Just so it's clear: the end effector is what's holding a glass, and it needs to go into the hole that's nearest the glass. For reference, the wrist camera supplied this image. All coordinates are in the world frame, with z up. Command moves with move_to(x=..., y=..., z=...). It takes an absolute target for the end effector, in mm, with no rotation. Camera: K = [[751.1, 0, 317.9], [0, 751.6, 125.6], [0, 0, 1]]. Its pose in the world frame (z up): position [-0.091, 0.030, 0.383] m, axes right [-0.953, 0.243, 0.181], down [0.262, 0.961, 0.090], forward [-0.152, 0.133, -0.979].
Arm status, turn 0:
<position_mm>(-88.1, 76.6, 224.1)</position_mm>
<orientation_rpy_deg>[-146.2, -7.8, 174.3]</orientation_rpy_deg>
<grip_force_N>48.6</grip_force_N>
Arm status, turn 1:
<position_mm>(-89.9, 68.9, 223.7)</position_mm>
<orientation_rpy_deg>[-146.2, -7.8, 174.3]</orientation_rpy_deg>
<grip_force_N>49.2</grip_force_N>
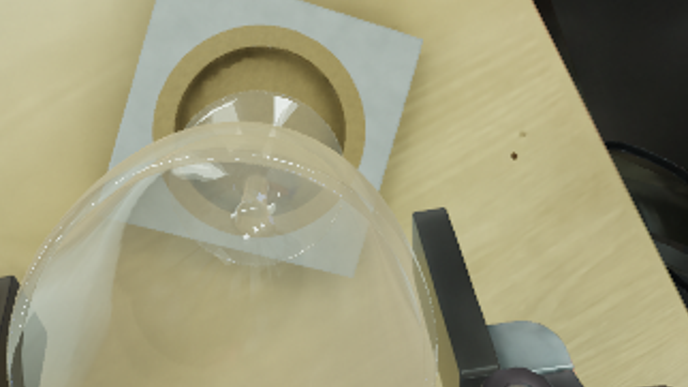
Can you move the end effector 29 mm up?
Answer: move_to(x=-89.9, y=68.9, z=252.7)
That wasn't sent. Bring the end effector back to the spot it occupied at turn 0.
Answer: move_to(x=-88.1, y=76.6, z=224.1)
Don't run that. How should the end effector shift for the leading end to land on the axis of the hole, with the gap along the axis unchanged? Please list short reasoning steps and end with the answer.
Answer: Now at (-89.9, 68.9, 223.7)
Move by (-8.0, -18.3, 0.0)
x: -89.9 - 8.0 = -97.9
y: 68.9 - 18.3 = 50.6
z: 223.7 + 0.0 = 223.7
Answer: move_to(x=-97.9, y=50.6, z=223.7)
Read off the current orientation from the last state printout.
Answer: [-146.2, -7.8, 174.3]
